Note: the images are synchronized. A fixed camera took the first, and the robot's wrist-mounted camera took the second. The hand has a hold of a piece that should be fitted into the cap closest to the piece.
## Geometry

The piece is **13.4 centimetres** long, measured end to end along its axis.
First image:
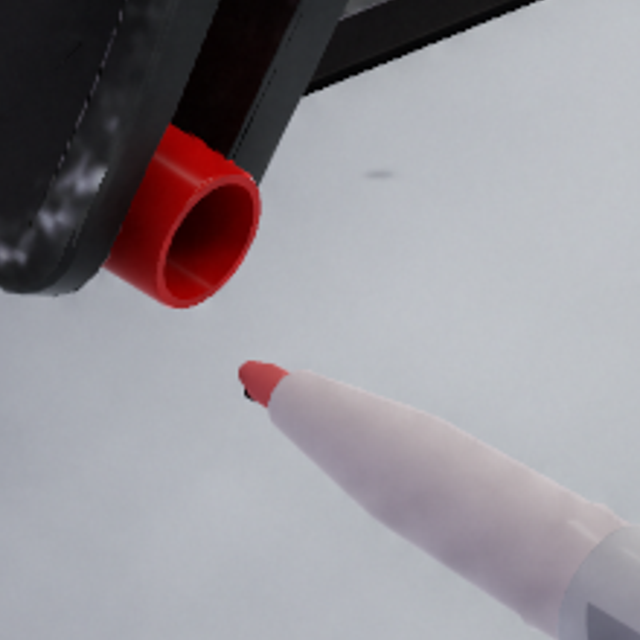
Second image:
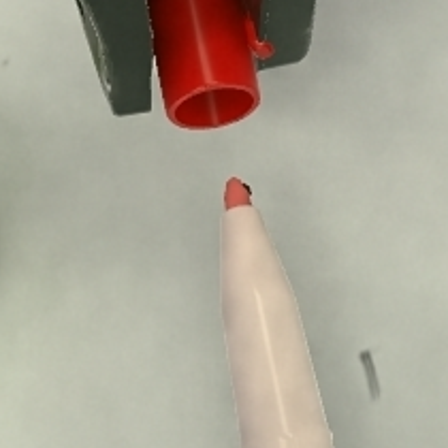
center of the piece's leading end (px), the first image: (242, 369)
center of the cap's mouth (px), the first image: (209, 241)
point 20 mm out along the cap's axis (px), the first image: (427, 379)
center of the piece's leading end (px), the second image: (233, 178)
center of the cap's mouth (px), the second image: (214, 107)
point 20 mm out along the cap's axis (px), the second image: (250, 281)
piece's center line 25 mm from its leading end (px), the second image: (278, 399)
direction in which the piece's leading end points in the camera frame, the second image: [-0.17, -0.86, 0.49]
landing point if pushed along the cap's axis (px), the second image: (224, 132)
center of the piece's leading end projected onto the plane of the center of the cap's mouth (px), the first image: (180, 329)
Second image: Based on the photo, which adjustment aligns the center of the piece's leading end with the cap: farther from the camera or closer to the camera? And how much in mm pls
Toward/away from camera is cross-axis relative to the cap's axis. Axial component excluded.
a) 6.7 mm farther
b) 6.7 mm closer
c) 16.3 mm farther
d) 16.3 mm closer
b
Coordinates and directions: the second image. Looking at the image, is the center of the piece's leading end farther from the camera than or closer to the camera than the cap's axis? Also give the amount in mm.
farther, 6.7 mm
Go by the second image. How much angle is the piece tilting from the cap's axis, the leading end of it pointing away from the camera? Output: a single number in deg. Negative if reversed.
1
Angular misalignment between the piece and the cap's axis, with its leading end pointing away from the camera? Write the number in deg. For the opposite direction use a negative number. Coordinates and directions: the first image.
1
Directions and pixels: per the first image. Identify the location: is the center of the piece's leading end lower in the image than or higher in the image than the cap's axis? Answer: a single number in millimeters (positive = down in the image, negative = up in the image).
6.0
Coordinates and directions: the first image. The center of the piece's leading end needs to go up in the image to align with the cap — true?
yes
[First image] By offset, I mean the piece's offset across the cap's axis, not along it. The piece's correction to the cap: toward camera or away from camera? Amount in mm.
Toward camera, 3.1 mm.
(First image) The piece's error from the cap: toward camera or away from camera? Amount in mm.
Away from camera, 3.1 mm.
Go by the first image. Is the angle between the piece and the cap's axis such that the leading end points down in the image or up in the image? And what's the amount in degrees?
down, 1°
